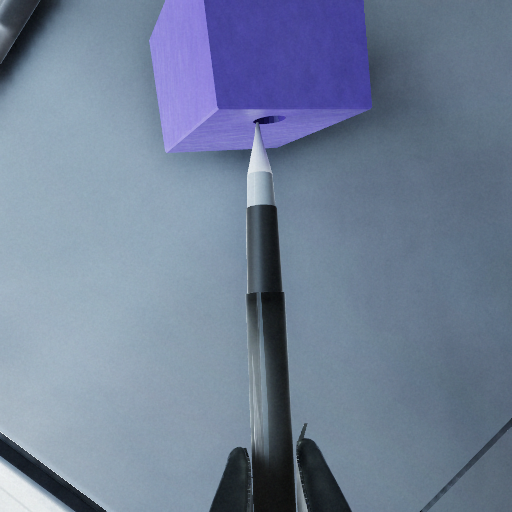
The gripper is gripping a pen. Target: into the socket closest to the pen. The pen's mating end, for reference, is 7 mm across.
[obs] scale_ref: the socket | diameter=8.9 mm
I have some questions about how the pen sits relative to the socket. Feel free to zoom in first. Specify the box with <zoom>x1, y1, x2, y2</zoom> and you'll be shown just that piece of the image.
<zoom>190, 90, 330, 230</zoom>
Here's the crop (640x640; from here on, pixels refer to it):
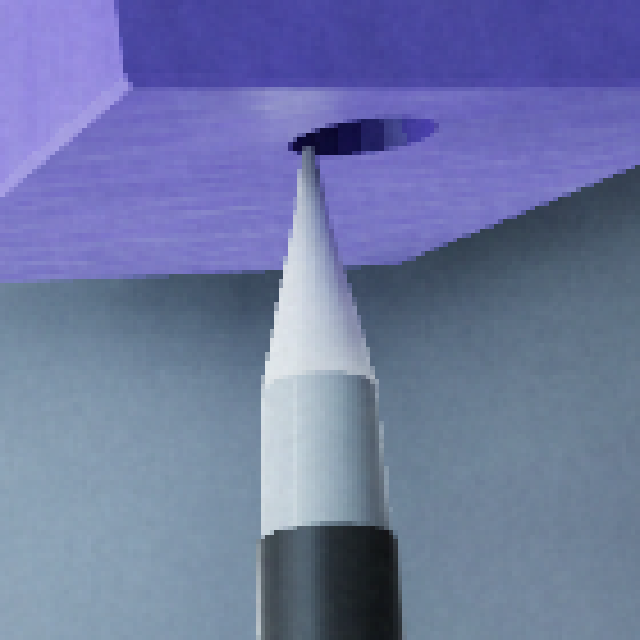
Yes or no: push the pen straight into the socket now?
No. Tilt the pen's tail end 4° to the right and 16° further from the camera, pivoting on its leading end. Shift the pen 3.3 mm to the right. Then slide it straight in.
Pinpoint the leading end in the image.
x=308, y=150
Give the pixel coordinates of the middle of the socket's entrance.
x=363, y=137
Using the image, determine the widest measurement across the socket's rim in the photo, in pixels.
151 px
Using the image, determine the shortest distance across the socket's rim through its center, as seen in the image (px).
34 px
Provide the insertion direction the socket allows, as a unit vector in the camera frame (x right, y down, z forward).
[-0.12, -0.99, -0.12]
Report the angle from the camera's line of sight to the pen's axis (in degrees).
62°
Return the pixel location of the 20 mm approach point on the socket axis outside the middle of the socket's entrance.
x=401, y=477
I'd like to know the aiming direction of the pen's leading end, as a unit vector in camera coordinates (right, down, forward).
[-0.04, -0.99, 0.16]
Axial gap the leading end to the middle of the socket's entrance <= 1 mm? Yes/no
Yes
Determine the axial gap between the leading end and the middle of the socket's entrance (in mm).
0.3 mm
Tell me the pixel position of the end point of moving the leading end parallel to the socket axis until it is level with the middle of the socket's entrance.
x=308, y=145
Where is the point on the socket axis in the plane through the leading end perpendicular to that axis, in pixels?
x=363, y=143
